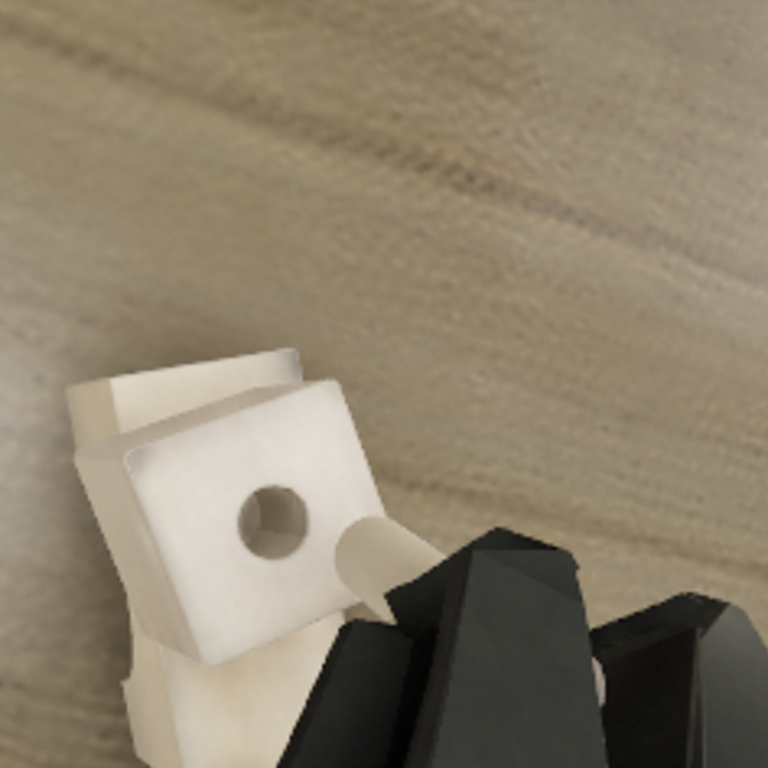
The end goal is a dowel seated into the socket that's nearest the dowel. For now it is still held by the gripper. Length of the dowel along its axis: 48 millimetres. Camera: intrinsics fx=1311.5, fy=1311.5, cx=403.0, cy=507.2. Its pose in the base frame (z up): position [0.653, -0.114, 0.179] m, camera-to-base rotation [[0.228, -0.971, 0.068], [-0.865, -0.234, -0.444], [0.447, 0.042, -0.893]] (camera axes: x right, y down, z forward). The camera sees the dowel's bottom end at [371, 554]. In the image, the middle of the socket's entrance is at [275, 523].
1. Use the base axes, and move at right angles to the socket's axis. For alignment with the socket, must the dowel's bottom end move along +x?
Yes
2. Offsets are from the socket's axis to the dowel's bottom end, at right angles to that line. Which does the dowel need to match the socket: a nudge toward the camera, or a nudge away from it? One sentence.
It needs a nudge toward the camera.
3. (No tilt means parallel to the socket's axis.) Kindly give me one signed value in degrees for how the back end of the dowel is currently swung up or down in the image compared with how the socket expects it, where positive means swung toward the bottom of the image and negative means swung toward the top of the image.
+11°
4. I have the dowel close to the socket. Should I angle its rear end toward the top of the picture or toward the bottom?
Top
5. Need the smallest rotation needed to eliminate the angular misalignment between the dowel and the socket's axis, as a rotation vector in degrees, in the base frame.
[3, 11, 0]
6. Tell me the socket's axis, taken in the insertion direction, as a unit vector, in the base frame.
[0.00, 0.00, -1.00]
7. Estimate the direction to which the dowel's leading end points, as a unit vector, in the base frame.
[0.20, -0.06, -0.98]
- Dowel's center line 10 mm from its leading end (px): [400, 577]
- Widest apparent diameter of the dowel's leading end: 81 px
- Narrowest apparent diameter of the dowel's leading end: 73 px
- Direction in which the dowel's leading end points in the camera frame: [-0.34, -0.22, 0.91]
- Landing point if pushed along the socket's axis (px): [305, 542]
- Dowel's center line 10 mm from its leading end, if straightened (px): [410, 560]
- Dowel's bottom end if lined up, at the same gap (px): [337, 532]
